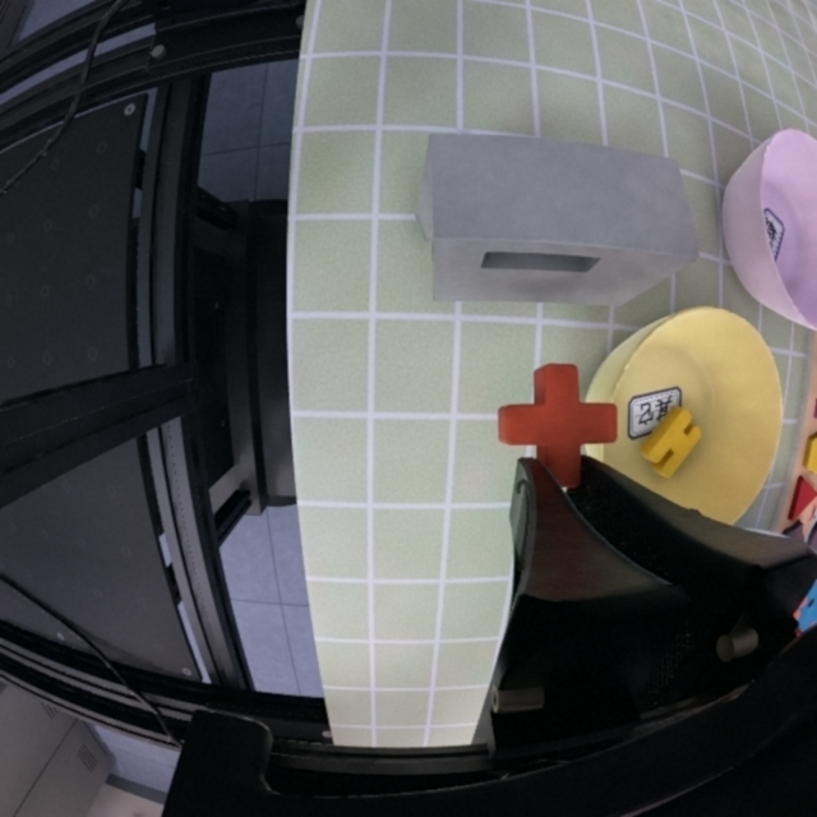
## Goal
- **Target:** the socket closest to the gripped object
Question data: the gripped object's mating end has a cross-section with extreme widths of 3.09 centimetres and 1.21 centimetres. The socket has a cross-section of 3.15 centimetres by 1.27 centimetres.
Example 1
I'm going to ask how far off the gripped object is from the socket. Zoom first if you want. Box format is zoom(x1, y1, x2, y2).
zoom(350, 150, 710, 510)
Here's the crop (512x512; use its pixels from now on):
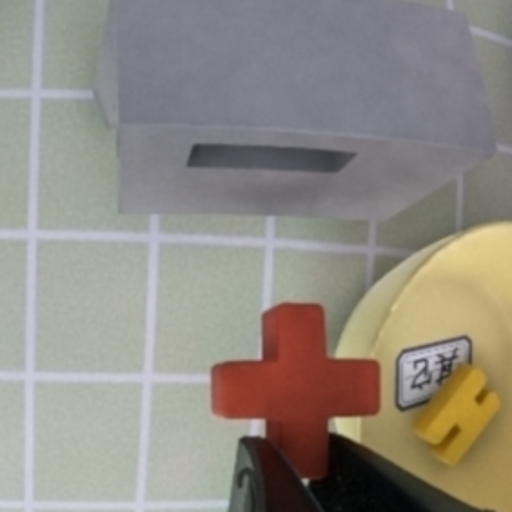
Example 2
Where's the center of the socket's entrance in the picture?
(271, 158)
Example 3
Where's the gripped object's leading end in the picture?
(291, 305)
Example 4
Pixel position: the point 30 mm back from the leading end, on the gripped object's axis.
(295, 459)
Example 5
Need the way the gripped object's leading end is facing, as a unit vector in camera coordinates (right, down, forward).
[-0.02, -1.00, 0.04]
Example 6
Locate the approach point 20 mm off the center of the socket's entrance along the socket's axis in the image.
(278, 261)
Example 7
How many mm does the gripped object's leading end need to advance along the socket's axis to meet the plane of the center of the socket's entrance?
27 mm
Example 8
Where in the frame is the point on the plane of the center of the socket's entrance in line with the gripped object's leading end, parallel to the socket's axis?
(283, 174)
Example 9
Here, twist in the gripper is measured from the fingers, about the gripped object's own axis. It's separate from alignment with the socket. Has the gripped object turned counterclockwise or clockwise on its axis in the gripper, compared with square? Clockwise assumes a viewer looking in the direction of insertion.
counterclockwise
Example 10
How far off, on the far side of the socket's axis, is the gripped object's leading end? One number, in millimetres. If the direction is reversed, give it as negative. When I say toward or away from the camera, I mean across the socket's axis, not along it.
10
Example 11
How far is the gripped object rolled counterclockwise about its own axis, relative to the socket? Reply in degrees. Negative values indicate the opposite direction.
-2
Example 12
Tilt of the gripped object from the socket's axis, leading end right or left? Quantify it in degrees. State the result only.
left, 1 deg
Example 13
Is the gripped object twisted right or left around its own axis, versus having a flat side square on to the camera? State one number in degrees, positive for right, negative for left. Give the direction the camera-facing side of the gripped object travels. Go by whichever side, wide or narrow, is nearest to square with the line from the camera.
19
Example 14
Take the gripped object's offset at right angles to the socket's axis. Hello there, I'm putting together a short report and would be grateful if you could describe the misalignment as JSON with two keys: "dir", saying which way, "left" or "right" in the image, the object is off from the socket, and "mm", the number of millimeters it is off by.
{"dir": "right", "mm": 2}
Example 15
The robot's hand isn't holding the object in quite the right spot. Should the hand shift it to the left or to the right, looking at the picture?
It should shift it to the left.
